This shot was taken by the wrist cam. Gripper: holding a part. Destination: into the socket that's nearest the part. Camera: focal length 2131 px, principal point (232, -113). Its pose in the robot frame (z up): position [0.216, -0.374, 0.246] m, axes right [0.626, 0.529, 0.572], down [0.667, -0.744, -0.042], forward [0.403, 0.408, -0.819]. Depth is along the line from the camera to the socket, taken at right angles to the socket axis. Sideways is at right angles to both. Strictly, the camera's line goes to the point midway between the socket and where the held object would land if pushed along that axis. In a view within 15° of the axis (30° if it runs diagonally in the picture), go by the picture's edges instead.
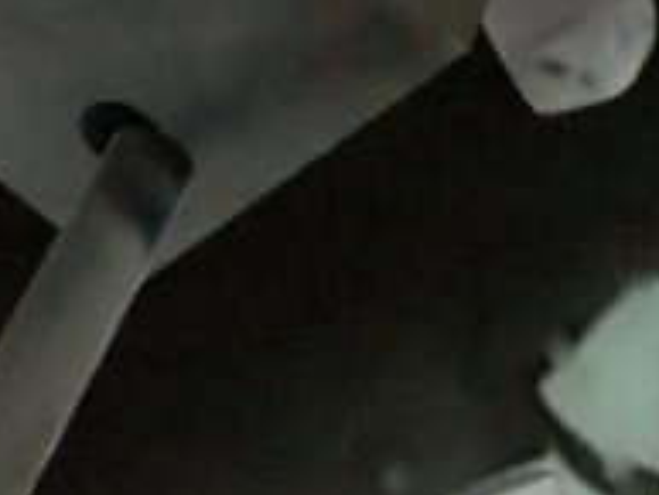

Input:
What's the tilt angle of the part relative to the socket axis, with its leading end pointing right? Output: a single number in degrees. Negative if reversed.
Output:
0.2
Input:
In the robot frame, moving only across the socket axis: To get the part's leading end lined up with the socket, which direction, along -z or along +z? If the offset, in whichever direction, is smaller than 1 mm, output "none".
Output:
-z
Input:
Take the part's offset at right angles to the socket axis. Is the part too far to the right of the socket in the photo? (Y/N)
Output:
Y
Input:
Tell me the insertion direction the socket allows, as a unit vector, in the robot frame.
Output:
[0.12, 0.91, -0.39]
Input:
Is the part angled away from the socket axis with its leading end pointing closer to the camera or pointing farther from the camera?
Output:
closer
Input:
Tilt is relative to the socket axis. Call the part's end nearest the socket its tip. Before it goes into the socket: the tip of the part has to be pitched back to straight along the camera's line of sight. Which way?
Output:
Away from the lens
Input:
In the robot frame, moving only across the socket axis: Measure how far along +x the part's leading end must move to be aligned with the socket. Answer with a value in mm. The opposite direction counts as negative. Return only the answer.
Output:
-1
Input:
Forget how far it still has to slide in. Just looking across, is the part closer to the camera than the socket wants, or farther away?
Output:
closer
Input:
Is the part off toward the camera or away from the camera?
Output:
toward the camera
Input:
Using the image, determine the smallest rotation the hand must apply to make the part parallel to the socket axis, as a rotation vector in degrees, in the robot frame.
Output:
[-7, -1, -4]
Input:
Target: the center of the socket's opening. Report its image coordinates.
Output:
(122, 136)
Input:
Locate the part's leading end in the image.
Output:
(161, 142)
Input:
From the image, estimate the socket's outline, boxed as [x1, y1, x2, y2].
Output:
[79, 100, 166, 172]
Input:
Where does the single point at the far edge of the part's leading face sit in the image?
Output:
(151, 161)
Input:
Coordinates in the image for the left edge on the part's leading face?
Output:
(127, 123)
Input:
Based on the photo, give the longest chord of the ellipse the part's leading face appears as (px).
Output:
77 px
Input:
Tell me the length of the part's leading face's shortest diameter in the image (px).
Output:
42 px
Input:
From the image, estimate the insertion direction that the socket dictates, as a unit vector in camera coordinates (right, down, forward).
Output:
[0.34, -0.58, 0.74]
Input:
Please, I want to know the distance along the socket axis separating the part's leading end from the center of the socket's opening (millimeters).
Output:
2 mm
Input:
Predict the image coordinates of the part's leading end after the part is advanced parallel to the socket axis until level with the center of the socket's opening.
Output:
(169, 127)
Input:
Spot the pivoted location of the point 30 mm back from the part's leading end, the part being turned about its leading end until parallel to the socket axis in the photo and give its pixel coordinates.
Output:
(43, 365)
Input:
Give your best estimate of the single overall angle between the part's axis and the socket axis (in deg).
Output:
7.5 degrees
